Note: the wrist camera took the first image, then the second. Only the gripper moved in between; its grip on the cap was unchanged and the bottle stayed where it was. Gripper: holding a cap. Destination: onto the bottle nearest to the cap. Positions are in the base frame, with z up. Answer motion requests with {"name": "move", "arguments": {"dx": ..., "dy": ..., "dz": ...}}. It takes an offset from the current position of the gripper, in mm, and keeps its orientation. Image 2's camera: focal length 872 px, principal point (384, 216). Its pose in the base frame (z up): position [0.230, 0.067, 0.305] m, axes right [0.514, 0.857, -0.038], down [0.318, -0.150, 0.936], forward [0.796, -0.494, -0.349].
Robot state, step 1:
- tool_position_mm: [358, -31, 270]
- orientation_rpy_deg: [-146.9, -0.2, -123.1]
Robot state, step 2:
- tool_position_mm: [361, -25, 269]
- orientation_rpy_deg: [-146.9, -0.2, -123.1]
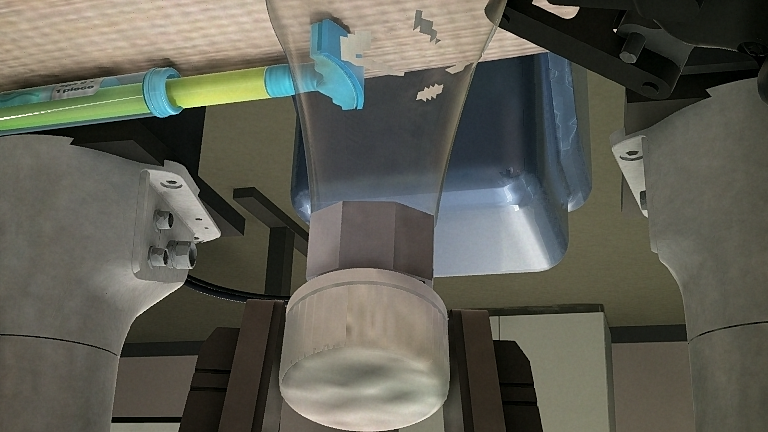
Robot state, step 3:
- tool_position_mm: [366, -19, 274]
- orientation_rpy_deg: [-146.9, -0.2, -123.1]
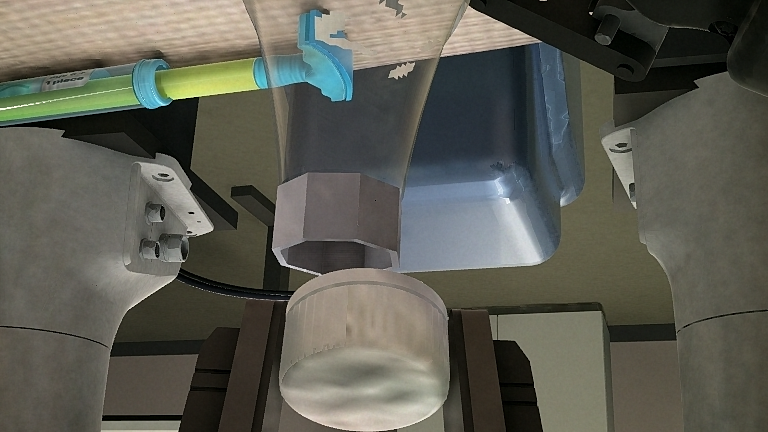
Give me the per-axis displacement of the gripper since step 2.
[5, 6, 5]
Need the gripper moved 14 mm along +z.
{"name": "move", "arguments": {"dx": 0, "dy": 0, "dz": 14}}
